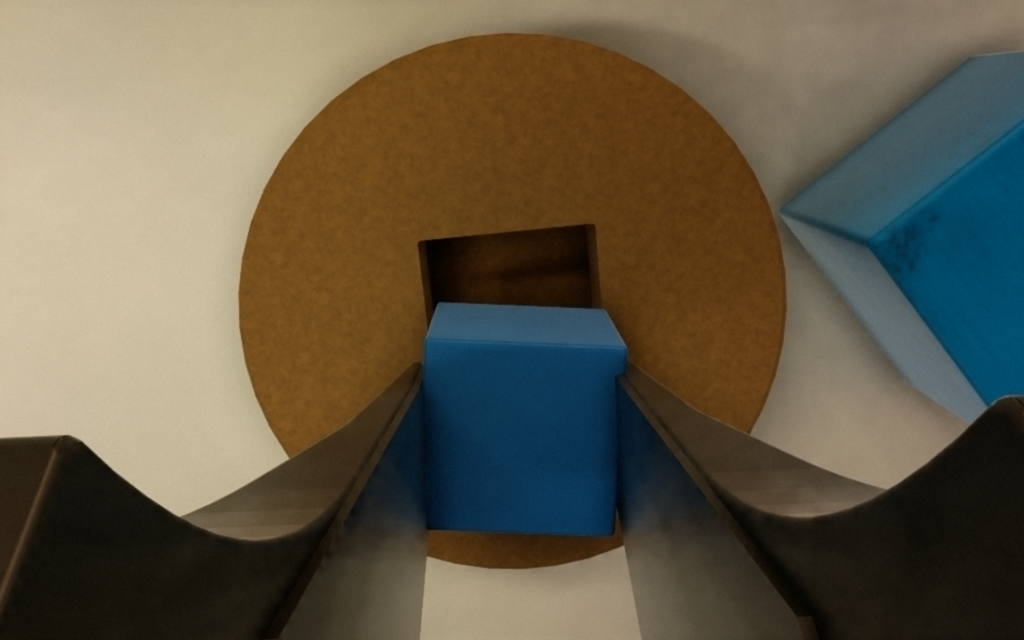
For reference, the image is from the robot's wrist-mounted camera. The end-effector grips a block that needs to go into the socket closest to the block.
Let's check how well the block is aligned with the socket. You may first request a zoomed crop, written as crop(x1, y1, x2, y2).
crop(240, 30, 850, 640)
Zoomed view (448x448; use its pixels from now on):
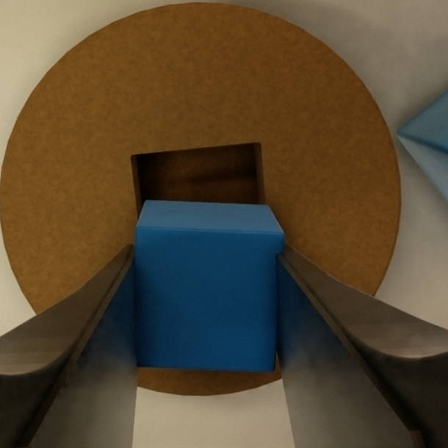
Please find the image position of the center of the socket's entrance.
[201, 212]
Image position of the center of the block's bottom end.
[204, 262]
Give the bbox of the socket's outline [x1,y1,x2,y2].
[130, 141, 270, 280]
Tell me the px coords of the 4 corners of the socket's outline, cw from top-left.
[130, 154], [260, 141], [270, 267], [145, 280]
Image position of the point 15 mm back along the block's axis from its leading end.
[205, 281]
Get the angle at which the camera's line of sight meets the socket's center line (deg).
13
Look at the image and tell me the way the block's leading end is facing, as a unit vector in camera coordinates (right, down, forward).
[-0.01, -0.21, 0.98]
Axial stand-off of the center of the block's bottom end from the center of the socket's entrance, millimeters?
Can't tell exactly from nearly end-on: about 0 to 14 mm. A look from the side would help.
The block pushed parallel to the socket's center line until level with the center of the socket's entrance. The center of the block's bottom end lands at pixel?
[204, 261]
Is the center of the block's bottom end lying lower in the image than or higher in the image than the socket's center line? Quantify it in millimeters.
12.1 mm lower
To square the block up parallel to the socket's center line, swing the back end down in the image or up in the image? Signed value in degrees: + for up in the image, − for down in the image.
-1
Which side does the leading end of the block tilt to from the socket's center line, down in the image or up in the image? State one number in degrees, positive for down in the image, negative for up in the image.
+1
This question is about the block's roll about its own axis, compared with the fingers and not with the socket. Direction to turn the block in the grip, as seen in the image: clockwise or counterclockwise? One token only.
counterclockwise
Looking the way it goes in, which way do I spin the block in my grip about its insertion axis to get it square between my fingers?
Counterclockwise
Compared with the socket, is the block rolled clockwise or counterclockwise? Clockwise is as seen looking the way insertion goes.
Clockwise
